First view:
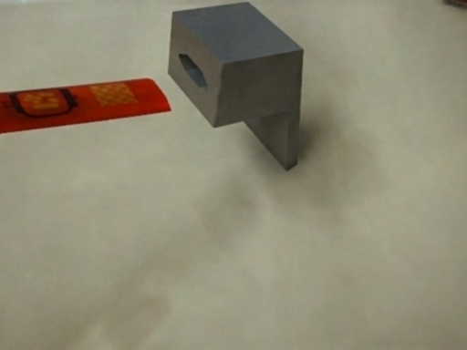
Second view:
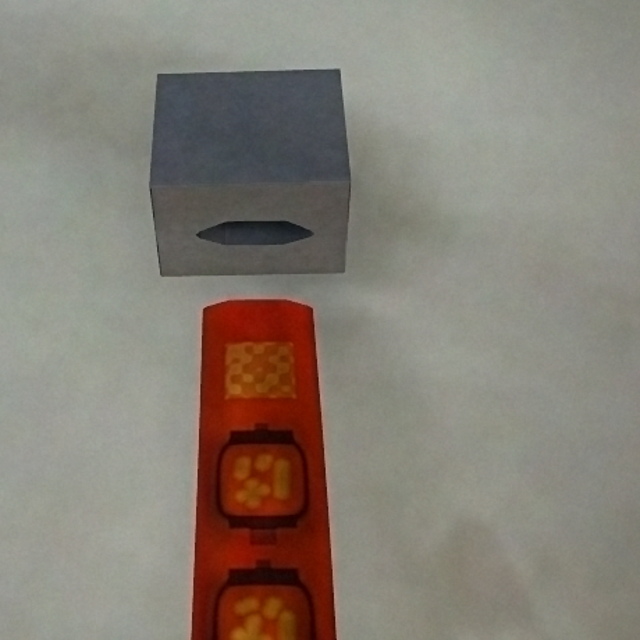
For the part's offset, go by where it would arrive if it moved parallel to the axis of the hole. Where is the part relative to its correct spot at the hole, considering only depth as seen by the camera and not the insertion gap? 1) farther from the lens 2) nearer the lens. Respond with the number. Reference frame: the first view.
1
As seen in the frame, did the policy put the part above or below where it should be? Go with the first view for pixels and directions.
Below
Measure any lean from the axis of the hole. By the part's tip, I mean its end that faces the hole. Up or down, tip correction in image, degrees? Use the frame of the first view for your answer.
Up 4°
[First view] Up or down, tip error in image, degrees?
Down 4°
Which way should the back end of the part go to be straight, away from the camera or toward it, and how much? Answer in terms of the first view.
Away from the camera, 3 degrees.
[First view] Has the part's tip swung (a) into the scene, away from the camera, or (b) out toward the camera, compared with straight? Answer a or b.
a
